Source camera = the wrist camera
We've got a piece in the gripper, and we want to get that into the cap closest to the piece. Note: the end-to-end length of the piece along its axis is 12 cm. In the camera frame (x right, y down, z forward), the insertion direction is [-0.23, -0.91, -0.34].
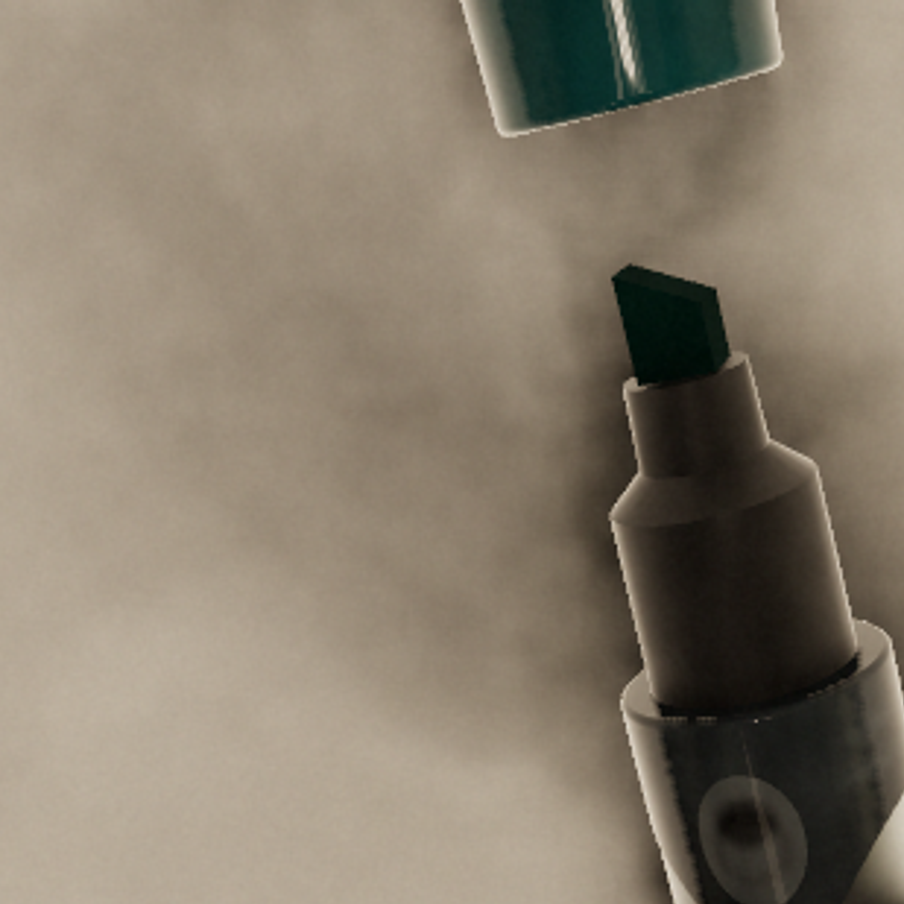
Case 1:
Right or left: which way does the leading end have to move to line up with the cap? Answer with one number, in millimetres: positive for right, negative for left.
1.7
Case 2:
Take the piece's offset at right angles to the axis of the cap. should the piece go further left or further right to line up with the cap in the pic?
further right
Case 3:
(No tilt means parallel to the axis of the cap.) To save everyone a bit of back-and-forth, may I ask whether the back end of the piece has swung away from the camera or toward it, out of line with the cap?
Away
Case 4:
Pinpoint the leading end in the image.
(645, 264)
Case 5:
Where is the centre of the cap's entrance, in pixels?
(640, 102)
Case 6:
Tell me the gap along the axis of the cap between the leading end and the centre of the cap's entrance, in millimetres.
8.2 mm
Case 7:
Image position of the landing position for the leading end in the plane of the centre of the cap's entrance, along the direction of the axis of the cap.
(611, 111)
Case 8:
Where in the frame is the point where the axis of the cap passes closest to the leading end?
(672, 249)
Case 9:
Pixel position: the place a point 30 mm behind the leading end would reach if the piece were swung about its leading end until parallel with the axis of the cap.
(757, 766)
